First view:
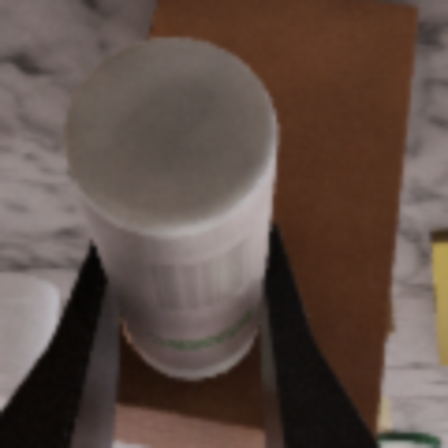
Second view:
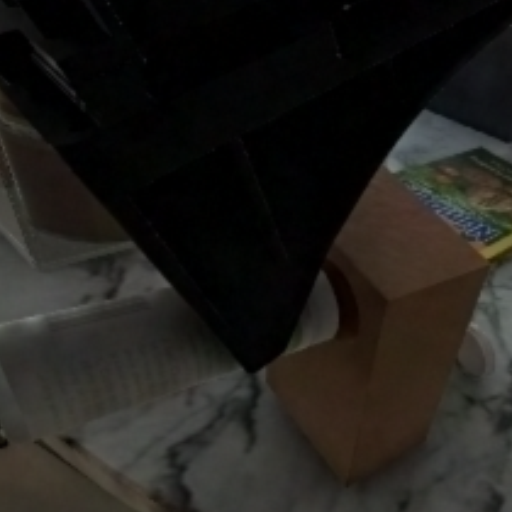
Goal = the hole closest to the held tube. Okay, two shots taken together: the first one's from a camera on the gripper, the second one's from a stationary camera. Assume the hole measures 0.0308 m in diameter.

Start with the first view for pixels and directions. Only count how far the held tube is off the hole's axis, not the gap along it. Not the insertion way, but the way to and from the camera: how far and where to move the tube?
2.8 mm farther from the camera

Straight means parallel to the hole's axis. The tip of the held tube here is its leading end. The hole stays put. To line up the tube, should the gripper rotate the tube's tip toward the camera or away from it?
Rotate the tip 1.6° toward the camera.

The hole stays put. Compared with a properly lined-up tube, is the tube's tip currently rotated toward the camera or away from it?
The tip is rotated 1.6° away from the camera.
